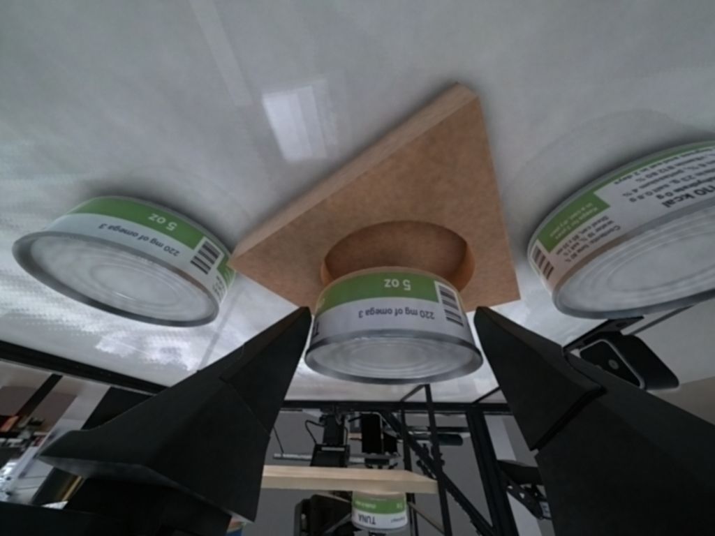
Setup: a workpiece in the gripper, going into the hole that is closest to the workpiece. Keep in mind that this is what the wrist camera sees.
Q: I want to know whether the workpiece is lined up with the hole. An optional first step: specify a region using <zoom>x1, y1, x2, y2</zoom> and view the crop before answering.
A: <zoom>270, 90, 610, 430</zoom>
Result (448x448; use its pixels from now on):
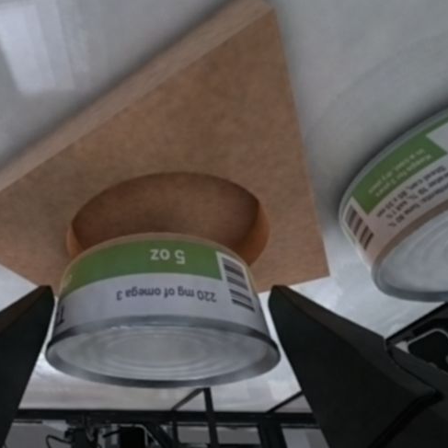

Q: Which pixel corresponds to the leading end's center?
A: (152,285)

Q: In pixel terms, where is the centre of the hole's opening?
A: (163,250)

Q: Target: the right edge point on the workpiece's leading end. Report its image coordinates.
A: (244,281)

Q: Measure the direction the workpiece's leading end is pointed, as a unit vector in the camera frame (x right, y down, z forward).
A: [0.04, -0.78, 0.63]

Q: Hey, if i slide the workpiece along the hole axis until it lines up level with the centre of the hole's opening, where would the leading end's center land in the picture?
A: (151,270)

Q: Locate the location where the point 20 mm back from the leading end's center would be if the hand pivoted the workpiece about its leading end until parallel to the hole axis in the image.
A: (155,327)

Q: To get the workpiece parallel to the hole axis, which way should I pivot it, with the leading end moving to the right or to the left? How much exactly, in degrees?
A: left, 0.8°

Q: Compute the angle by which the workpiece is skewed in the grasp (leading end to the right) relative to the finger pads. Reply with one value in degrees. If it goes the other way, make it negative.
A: -0.7

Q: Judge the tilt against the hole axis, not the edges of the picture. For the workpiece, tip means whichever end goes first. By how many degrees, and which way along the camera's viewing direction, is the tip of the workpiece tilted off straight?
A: 1.5° toward the camera

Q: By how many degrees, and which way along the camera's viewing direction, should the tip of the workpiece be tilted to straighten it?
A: 1.5° away from the camera

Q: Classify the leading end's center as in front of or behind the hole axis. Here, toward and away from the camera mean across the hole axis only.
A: behind

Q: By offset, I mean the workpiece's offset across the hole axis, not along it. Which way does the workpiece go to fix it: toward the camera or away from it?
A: Toward the camera, 15 mm.
